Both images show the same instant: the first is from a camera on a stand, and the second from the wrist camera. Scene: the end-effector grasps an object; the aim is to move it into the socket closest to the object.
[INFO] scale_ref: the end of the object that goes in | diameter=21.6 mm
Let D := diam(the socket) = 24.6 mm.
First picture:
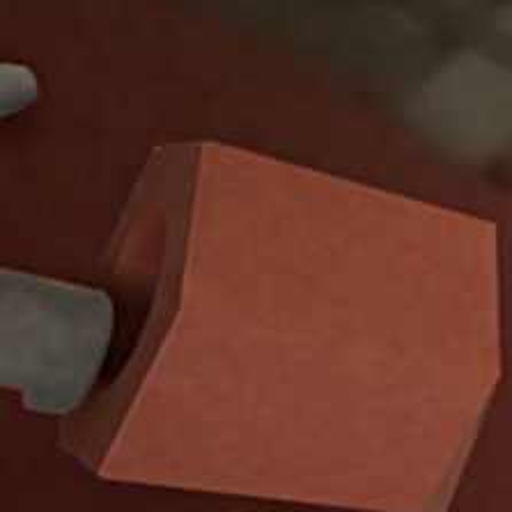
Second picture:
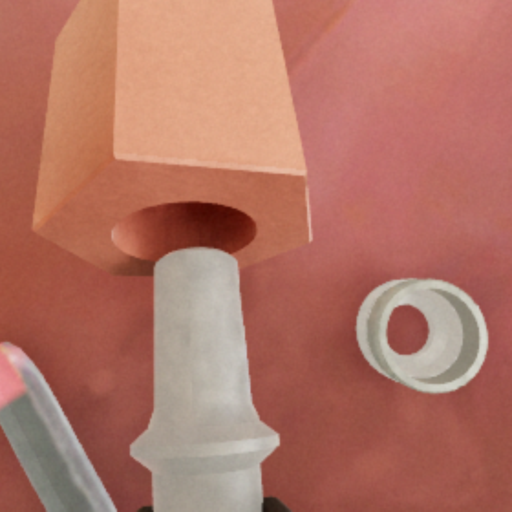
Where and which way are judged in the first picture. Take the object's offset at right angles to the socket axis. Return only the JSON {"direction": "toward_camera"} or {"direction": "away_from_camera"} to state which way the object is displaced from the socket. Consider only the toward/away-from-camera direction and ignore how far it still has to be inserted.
{"direction": "away_from_camera"}
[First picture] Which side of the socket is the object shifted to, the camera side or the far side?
The far side, 7.0 mm.
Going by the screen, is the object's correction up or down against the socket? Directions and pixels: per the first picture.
The correction is up on the screen.
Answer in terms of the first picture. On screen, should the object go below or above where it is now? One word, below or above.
above
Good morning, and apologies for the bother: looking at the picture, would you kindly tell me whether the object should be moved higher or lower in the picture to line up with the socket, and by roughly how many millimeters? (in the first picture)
Higher, by 8.1 mm
